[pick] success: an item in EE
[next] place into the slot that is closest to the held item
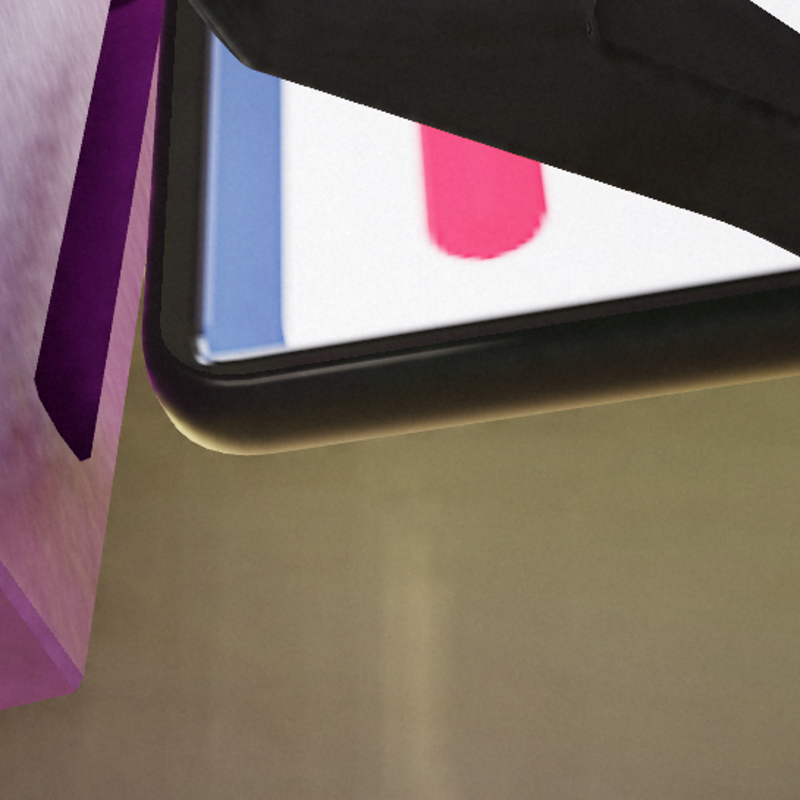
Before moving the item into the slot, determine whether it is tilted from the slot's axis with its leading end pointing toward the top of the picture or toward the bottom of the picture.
up

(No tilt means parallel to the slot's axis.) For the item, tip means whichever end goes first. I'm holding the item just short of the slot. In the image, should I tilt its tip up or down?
Down

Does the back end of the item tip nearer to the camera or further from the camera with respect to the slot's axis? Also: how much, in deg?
6° further

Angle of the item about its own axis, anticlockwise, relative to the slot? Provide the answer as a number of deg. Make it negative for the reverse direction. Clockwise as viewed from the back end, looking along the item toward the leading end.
+6

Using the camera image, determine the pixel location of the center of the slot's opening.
(111, 149)

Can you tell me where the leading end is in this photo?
(159, 132)

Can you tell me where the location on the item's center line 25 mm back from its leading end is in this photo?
(437, 78)

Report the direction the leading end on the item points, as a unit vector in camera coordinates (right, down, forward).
[-0.95, 0.15, 0.27]

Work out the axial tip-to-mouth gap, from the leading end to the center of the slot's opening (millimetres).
5

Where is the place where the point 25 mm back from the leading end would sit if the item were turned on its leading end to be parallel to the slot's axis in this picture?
(424, 38)

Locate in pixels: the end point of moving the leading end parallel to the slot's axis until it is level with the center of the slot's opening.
(112, 149)
